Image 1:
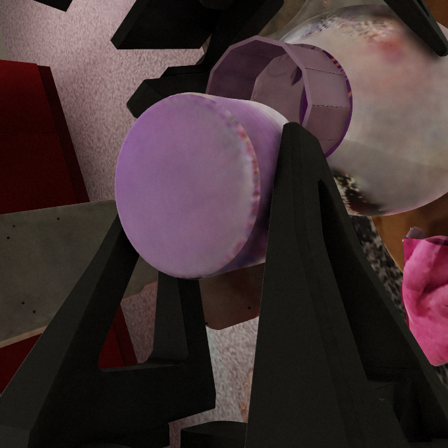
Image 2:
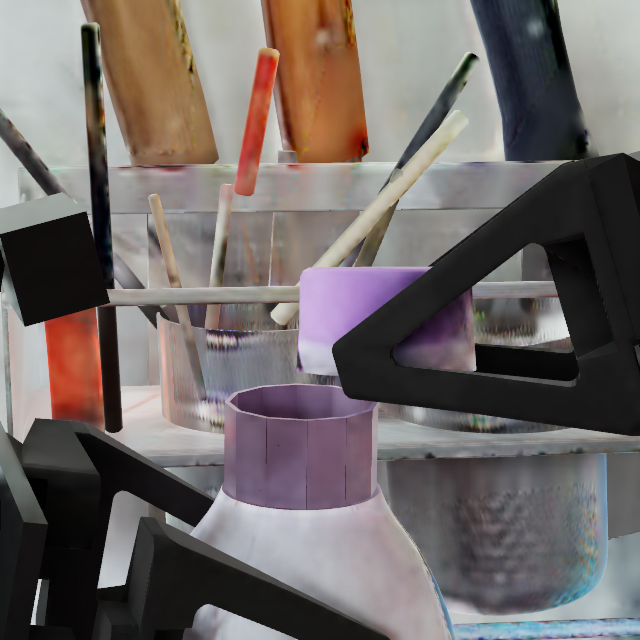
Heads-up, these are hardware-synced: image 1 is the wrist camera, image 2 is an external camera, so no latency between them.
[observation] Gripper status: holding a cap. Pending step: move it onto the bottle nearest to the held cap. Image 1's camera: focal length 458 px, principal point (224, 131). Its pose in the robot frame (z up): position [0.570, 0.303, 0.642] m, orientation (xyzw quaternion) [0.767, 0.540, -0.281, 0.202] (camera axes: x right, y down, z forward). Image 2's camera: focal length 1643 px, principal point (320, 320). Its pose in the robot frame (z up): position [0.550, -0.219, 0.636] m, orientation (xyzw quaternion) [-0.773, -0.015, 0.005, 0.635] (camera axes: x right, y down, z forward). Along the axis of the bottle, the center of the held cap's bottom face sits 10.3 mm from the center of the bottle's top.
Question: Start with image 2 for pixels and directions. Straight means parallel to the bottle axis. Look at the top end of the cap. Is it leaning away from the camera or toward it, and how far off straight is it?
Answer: Away from the camera, 9 degrees
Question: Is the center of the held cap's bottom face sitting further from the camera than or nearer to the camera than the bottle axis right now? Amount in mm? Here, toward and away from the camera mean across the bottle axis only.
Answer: 7 mm nearer
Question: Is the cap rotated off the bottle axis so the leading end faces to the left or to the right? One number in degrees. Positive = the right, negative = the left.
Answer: +1
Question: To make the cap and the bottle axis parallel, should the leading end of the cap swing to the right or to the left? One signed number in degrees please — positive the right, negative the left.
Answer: -1
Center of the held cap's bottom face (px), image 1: (236, 181)
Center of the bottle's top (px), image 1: (252, 103)
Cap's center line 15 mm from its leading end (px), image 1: (207, 183)
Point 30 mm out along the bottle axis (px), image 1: (185, 98)
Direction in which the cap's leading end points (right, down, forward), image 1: [0.54, 0.06, 0.84]
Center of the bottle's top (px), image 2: (302, 400)
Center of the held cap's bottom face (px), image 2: (386, 371)
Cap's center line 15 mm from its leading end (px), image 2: (385, 316)
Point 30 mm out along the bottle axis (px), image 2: (302, 294)
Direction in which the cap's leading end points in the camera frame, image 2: [0.00, 1.00, 0.04]
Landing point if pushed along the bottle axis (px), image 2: (385, 408)
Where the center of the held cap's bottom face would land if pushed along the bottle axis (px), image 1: (257, 178)
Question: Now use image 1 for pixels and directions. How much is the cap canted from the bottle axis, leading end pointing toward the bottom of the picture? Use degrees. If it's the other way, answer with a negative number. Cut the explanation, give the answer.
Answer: +4
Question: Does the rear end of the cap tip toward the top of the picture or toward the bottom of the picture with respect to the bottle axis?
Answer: Up
